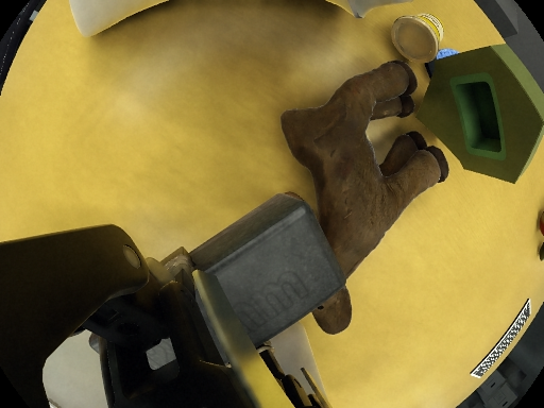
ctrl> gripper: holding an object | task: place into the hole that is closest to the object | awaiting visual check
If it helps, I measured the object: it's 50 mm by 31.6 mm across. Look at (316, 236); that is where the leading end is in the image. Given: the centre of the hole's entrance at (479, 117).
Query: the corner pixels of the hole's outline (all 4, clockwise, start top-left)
(453, 84), (488, 80), (501, 153), (469, 147)

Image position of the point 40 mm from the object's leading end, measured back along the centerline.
(247, 285)

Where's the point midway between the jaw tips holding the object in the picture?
(206, 300)

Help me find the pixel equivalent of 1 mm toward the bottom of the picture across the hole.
1.4

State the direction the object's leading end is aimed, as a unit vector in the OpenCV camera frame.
[0.82, -0.55, 0.16]

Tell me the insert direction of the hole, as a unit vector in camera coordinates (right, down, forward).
[0.89, -0.46, -0.06]

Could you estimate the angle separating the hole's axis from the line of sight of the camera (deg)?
35°

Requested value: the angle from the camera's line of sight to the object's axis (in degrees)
76°

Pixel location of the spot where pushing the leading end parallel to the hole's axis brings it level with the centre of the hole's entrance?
(489, 129)

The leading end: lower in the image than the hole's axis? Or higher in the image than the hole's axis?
lower

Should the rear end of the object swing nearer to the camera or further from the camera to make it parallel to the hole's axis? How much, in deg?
further, 11°

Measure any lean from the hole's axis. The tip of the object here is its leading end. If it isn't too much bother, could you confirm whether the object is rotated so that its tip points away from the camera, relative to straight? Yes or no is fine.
Yes

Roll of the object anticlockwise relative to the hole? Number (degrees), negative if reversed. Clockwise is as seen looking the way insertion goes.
0

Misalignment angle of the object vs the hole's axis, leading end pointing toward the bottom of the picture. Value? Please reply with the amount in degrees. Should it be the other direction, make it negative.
-8

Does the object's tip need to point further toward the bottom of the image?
Yes

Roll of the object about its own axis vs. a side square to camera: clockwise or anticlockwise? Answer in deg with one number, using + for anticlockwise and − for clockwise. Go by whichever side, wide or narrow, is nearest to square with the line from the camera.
-32

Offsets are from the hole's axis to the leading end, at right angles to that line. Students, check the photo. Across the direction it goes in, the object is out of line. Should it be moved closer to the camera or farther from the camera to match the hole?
Farther
